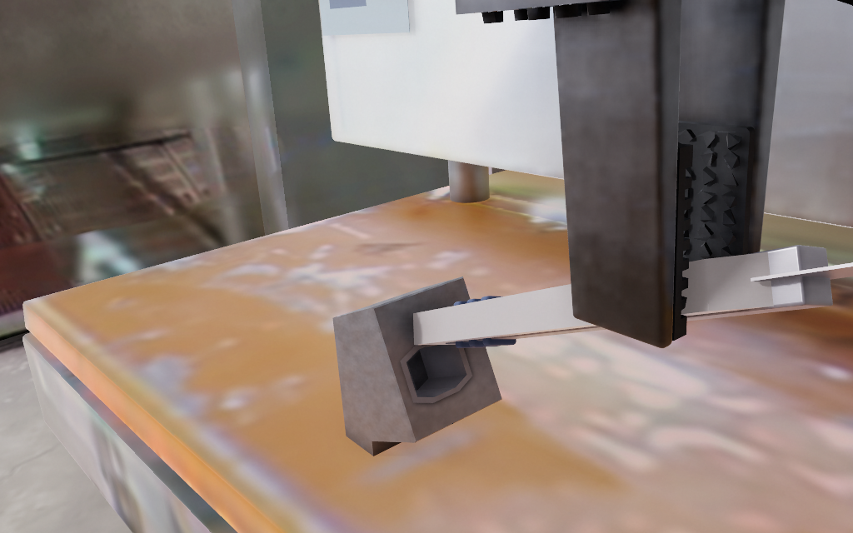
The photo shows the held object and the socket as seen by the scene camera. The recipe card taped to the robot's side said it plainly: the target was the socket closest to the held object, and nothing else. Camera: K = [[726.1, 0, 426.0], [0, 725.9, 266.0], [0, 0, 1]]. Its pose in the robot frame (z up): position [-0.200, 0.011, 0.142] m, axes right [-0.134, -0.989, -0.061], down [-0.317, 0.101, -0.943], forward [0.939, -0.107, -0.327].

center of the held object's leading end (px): [438, 329]
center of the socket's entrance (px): [437, 368]
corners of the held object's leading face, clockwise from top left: [413, 313], [462, 314], [463, 344], [414, 344]
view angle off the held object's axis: 33°
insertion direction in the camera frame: [-0.56, 0.18, 0.81]
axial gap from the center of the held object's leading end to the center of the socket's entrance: 1.1 mm
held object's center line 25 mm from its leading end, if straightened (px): [486, 320]
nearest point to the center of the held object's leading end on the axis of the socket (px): [439, 368]
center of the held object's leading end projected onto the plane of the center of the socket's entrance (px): [436, 329]

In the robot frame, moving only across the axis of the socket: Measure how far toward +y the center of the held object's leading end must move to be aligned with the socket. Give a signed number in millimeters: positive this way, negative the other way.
1.4

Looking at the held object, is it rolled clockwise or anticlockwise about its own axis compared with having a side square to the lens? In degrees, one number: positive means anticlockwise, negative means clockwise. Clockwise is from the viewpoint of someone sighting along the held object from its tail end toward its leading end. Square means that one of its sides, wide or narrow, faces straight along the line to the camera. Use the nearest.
-7

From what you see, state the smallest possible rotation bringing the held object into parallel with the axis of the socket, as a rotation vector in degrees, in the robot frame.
[0, 1, 2]

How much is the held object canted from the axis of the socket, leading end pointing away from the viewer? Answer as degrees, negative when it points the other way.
2

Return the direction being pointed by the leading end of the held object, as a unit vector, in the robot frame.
[0.81, 0.44, -0.38]

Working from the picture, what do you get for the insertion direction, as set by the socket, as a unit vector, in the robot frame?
[0.78, 0.48, -0.40]

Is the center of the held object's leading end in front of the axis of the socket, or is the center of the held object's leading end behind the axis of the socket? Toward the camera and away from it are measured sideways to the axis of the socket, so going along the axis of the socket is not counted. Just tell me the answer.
behind

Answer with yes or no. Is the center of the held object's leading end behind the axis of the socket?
yes

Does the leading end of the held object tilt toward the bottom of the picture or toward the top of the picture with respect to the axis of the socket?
up

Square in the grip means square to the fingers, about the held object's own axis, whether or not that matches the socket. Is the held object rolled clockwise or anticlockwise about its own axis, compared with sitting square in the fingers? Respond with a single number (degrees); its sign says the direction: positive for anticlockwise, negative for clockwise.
-18
